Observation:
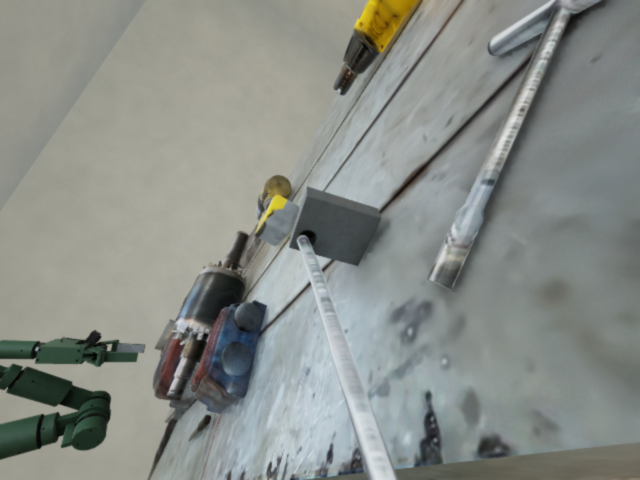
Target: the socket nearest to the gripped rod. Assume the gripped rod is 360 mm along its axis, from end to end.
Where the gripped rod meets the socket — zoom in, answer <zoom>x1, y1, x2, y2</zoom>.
<zoom>250, 200, 350, 300</zoom>
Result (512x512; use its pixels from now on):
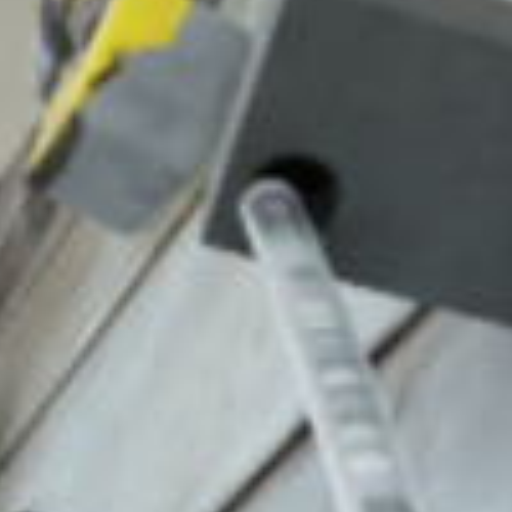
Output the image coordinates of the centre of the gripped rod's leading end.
[269, 205]
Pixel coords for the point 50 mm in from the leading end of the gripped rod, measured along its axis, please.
[324, 386]
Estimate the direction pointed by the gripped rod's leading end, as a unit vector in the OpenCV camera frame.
[-0.19, -0.47, 0.86]
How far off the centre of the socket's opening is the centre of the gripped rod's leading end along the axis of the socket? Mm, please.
1.3 mm
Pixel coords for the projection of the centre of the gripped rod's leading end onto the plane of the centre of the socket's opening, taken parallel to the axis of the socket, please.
[269, 201]
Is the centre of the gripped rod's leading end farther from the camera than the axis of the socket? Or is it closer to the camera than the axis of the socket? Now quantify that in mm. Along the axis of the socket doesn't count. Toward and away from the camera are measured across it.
farther, 0.9 mm
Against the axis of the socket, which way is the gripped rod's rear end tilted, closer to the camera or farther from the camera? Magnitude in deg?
closer, 3 deg
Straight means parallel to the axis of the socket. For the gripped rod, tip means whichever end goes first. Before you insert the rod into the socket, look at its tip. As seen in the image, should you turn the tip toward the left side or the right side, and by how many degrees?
The right side, 9 degrees
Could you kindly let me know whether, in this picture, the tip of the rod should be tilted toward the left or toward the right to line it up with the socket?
The tip should be tilted toward the right.
